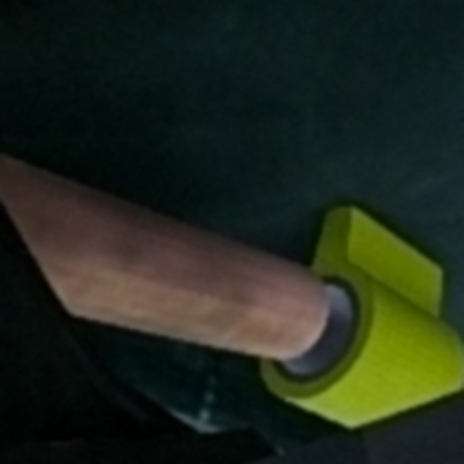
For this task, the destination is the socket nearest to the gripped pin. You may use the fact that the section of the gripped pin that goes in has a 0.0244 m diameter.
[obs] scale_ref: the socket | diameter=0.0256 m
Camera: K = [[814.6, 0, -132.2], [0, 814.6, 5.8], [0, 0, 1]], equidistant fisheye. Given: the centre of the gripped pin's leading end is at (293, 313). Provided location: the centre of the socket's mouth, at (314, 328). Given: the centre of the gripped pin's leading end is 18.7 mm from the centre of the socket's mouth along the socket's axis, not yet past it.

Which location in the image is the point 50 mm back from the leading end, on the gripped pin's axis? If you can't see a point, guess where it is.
(161, 275)
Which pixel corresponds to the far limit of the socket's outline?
(286, 314)
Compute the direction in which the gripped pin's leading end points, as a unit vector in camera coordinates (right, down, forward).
[0.87, 0.38, 0.31]
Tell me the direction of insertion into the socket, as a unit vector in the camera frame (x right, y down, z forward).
[0.85, 0.51, 0.14]
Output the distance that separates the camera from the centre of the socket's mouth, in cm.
23.6 cm
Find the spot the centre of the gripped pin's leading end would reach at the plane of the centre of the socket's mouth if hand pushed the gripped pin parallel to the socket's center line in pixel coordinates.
(334, 335)
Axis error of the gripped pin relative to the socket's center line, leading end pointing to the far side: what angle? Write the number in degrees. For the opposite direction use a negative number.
9.4
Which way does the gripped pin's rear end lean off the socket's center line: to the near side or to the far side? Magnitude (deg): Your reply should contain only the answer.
near side, 9.4°
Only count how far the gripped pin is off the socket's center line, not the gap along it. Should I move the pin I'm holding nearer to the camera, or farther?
I should move it farther.
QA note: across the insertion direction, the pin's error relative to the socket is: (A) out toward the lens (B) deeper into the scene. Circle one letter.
A
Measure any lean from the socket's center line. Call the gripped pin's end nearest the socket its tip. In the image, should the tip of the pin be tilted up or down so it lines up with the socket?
down
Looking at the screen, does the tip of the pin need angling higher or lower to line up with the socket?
Lower
